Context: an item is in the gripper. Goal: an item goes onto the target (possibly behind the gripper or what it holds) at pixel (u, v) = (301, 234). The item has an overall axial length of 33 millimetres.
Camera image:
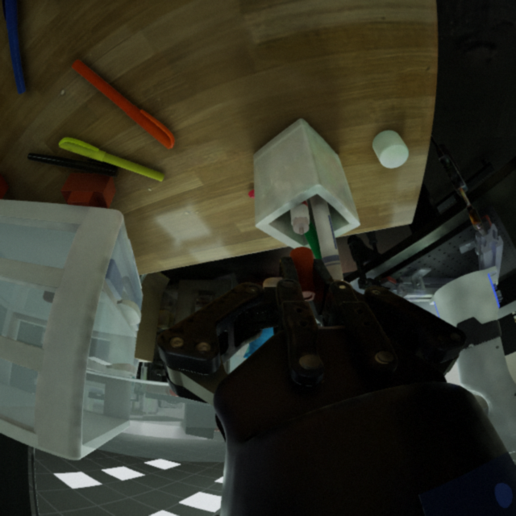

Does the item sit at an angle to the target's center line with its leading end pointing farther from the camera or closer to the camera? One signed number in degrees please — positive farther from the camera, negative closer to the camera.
7

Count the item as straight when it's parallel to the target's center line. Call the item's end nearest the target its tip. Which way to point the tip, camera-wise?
Toward the camera.

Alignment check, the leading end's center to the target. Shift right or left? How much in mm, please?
2 mm right

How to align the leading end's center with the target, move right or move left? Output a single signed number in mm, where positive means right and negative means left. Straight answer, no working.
2

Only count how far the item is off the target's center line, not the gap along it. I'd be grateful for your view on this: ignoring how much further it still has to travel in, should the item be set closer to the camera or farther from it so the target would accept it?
farther

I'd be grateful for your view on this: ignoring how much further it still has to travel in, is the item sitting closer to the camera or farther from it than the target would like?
closer

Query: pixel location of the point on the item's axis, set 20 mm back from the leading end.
[303, 278]

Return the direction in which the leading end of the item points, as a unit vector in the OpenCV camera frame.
[0.02, -0.80, 0.60]

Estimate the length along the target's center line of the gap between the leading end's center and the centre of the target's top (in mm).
19

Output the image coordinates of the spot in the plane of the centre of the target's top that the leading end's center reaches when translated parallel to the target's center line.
[298, 231]
